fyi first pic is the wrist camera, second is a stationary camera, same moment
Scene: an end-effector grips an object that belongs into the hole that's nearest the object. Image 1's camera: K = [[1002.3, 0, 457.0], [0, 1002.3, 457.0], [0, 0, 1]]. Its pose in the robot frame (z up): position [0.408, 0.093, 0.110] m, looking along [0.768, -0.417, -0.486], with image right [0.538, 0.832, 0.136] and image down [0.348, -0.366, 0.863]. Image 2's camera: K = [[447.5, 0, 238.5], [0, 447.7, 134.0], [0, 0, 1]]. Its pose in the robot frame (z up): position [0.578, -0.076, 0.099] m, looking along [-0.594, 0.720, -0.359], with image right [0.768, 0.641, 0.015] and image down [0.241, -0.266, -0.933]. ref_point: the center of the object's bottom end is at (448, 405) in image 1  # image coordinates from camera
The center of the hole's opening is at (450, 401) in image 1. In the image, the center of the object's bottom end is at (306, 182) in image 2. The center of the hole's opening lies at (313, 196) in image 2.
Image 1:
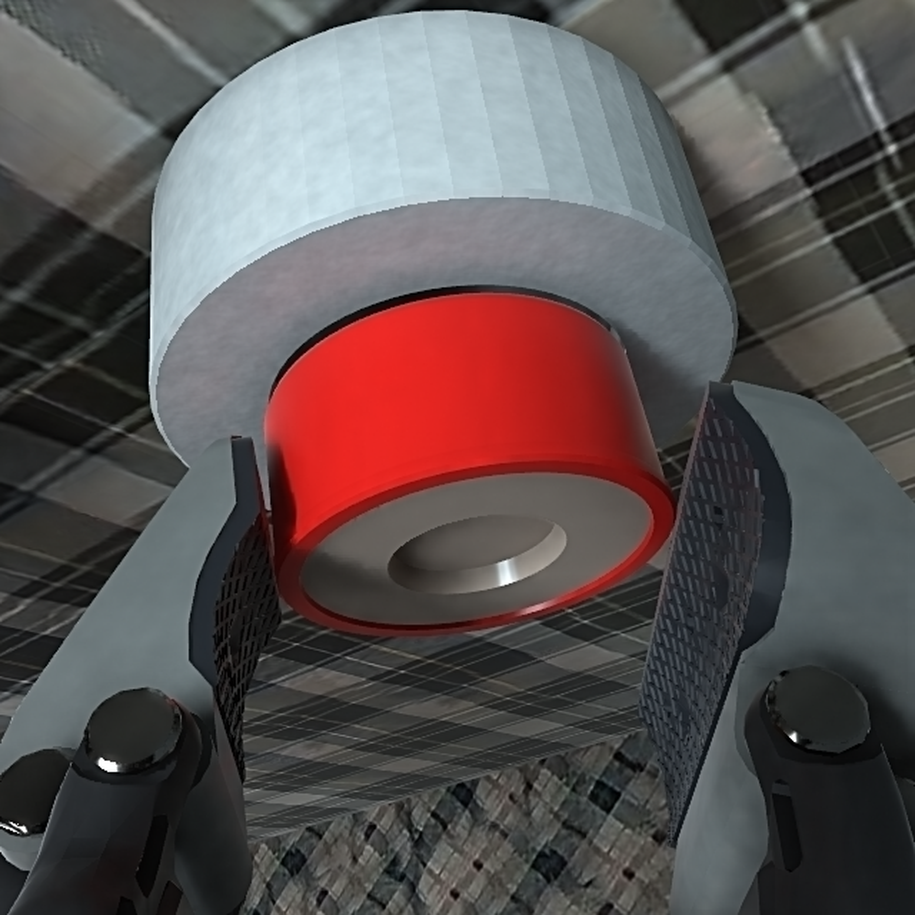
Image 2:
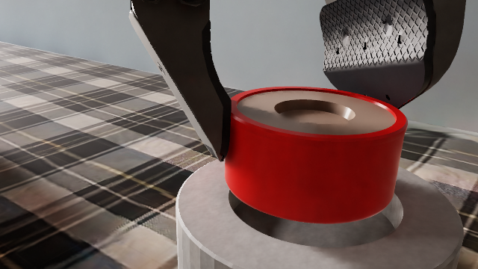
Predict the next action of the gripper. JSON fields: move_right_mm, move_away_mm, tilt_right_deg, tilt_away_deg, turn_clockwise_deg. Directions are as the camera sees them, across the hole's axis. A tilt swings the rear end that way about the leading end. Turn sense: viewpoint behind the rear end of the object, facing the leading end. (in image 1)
{"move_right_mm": 0.4, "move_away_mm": 3.9, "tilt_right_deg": -2, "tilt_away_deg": 0, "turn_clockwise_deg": 0}
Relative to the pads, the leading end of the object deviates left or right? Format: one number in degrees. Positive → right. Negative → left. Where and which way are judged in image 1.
-11
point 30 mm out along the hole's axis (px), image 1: (480, 590)
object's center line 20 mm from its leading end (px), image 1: (472, 531)
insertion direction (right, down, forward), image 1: [-0.14, -0.86, 0.49]
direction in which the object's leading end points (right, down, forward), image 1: [-0.17, -0.86, 0.49]
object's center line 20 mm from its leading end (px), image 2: (313, 122)
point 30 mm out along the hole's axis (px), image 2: (321, 104)
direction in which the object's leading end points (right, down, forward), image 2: [-0.04, 0.94, 0.34]
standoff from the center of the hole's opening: 3.2 mm
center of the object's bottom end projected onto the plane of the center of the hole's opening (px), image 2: (306, 191)
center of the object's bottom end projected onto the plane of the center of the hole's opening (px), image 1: (445, 387)
